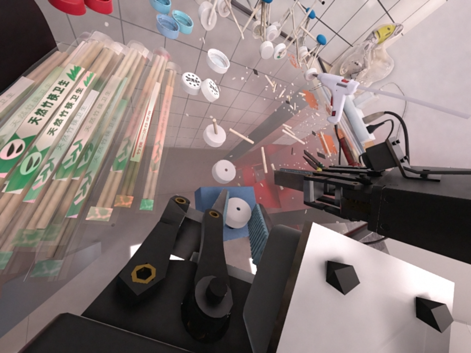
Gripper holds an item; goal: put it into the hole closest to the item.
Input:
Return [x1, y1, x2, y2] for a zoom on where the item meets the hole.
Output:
[170, 180, 270, 280]
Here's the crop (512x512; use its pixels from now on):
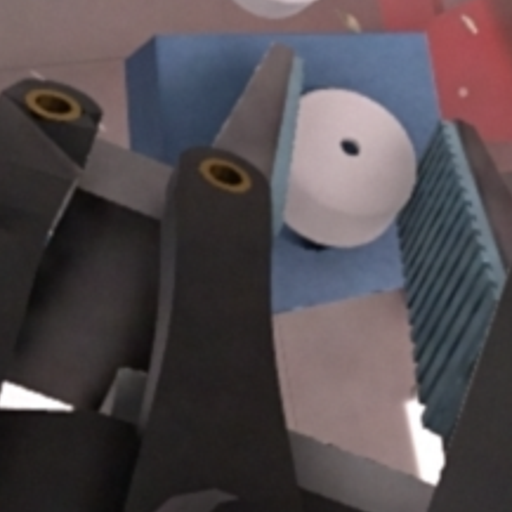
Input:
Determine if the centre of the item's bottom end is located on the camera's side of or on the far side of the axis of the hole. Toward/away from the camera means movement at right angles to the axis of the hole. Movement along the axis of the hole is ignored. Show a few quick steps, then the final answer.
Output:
Leading end at (330,177), hole at (322,166)
Gap along the axis ≈ 6.6 mm
Pushed straight in, it lands at (315,180)
Its miss has a component of 10.2 px towards the camera
Scale that way ≈ 4.09 px/mm
Offset = 10.2 / 4.09 = 2.5 mm
So: camera's side
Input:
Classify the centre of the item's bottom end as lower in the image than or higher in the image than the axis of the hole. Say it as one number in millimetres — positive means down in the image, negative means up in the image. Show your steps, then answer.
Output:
Leading end at (330,177), hole at (322,166)
Gap along the axis ≈ 6.6 mm
Pushed straight in, it lands at (315,180)
Its miss has a component of 12.4 px down in the image
Scale that way ≈ 4.79 px/mm
Offset = 12.4 / 4.79 = 2.6 mm
So: +2.6
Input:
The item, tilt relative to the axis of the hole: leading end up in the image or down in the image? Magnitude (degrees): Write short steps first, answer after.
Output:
Leading end at (330,177)
10 mm back along its center line: (348,150)
If it were straight, that would be at (355,172)
The difference has a component of 22.3 px up in the image
At about 5.2 px/mm, that's 22.3 / 5.2 = 4.3 mm
Its rear end leans asin(4.3 / 10) = 25° that way, so its leading end points down in the image
So: down, 25 degrees
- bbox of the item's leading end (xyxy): [259, 115, 397, 246]
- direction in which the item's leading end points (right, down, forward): [-0.36, 0.69, 0.63]
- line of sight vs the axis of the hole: 29 degrees
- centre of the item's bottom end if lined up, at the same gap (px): (337,162)
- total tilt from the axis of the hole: 25 degrees
